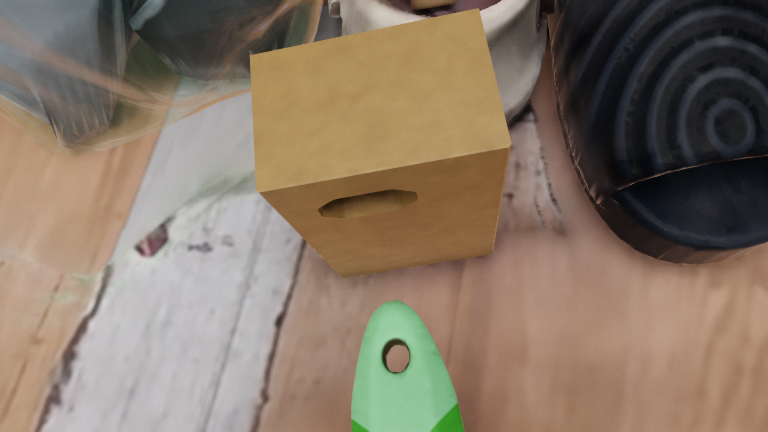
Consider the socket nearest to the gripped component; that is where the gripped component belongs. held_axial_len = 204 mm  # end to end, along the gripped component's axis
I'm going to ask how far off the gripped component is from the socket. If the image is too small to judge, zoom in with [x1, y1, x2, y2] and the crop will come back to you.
[210, 110, 510, 410]
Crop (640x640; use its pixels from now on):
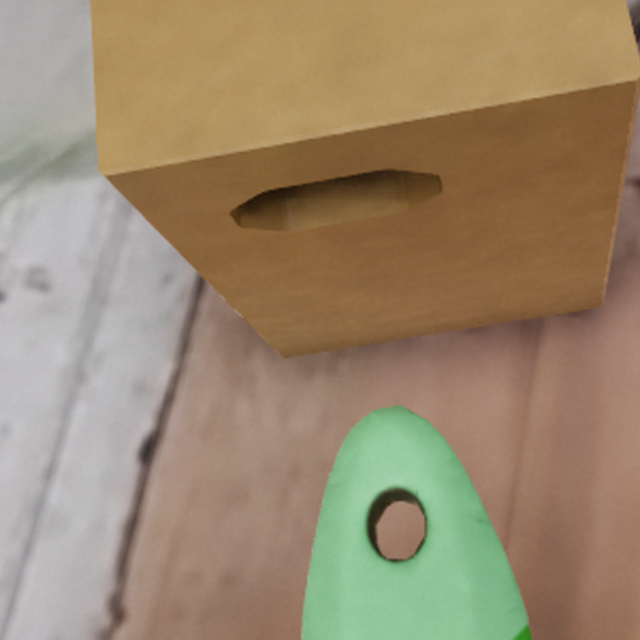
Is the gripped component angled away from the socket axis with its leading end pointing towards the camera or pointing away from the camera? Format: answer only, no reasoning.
Away
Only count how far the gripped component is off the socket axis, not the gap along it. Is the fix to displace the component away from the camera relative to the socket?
Yes
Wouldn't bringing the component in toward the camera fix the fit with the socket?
No
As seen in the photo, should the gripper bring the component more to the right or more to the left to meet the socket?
It should bring it more to the left.
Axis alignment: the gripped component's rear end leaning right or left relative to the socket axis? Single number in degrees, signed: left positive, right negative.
1
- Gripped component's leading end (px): (387, 410)
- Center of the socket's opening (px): (336, 202)
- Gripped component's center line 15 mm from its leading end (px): (401, 528)
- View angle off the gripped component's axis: 70 degrees
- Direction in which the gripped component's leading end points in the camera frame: [-0.11, -0.87, 0.49]
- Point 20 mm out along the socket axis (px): (354, 339)
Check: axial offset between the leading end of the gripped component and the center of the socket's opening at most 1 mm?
No
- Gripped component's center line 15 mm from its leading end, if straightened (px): (403, 531)
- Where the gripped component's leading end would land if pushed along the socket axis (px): (357, 190)
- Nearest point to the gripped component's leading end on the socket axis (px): (364, 419)
